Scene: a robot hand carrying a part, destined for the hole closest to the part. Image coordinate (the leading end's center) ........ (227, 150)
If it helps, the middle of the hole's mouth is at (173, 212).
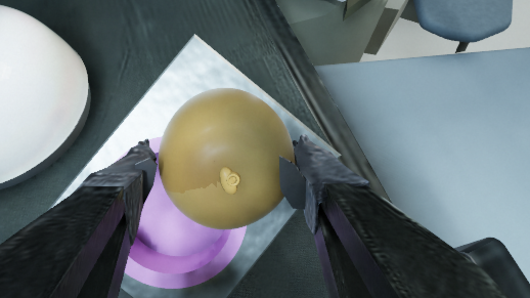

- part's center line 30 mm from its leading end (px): (229, 178)
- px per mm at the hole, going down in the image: 2.5
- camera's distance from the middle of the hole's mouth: 15.4 cm
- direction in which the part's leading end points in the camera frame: [-0.07, -0.19, 0.98]
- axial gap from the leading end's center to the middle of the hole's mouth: 14.6 mm
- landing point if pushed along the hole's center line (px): (226, 148)

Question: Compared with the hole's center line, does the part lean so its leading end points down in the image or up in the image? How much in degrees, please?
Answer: up, 12 deg

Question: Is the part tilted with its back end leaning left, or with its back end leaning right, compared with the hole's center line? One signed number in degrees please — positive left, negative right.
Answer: 0

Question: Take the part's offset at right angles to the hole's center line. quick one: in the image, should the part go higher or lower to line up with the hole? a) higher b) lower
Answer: b

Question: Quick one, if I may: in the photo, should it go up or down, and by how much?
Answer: Down, 25.8 mm
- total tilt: 12 deg
